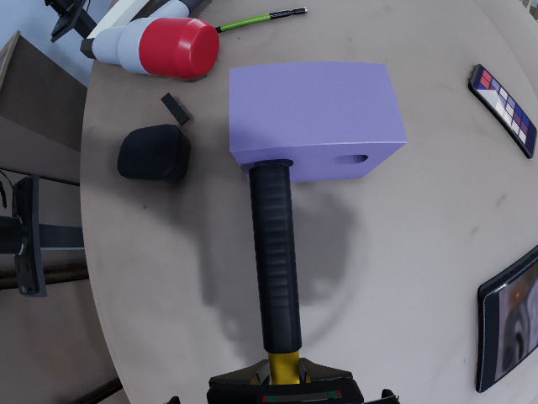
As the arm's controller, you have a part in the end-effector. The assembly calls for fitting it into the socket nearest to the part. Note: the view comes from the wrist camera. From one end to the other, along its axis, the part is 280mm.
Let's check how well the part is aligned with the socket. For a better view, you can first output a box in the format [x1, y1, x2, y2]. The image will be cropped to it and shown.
[150, 110, 350, 310]
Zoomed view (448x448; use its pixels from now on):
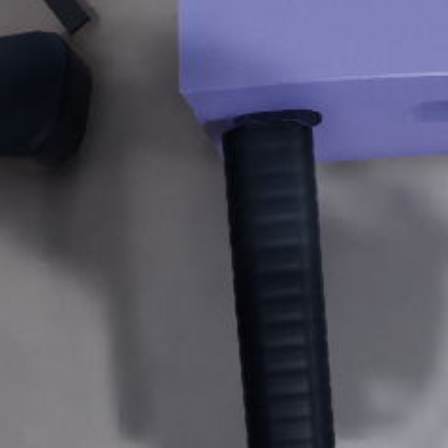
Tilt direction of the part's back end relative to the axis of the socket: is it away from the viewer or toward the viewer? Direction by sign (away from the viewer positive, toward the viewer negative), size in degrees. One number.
2
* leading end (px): x=266, y=128
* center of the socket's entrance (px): x=276, y=122
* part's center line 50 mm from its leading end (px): x=279, y=286
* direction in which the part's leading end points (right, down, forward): [-0.08, -0.99, 0.11]
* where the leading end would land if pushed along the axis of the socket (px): x=265, y=120
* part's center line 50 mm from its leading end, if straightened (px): x=276, y=286
